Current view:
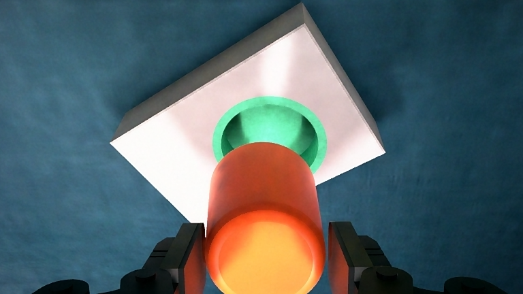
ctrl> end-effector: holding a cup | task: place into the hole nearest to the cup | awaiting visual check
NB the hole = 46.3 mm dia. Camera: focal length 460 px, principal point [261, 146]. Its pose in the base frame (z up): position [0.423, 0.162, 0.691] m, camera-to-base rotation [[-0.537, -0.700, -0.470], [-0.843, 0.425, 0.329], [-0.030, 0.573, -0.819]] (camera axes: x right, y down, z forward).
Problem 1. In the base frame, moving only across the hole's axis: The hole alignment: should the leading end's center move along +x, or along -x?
+x
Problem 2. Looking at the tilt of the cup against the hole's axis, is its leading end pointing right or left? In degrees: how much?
1 deg left
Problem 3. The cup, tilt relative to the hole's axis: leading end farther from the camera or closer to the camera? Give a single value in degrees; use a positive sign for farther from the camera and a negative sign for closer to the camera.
+15
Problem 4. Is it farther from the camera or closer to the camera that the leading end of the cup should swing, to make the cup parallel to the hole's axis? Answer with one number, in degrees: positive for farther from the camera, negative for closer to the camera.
-15
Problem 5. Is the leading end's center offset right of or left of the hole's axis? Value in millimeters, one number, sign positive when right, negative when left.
-2.4
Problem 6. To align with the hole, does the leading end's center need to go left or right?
Right
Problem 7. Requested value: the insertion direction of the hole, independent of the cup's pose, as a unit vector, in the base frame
[0.00, 0.00, -1.00]
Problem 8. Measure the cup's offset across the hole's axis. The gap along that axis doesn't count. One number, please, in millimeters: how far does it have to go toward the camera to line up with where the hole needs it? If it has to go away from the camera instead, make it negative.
+4.0 mm
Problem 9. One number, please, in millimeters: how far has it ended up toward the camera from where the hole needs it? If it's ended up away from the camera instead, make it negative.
-4.0 mm
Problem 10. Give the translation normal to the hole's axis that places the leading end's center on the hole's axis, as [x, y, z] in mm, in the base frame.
[2.0, -4.2, 0.0]
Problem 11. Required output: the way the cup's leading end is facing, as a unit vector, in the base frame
[-0.21, 0.16, -0.96]
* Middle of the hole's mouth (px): [269, 146]
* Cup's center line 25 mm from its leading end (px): [262, 219]
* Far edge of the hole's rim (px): [268, 184]
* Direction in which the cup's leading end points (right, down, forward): [0.01, -0.34, 0.94]
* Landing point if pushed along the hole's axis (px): [264, 153]
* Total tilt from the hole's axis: 15 deg
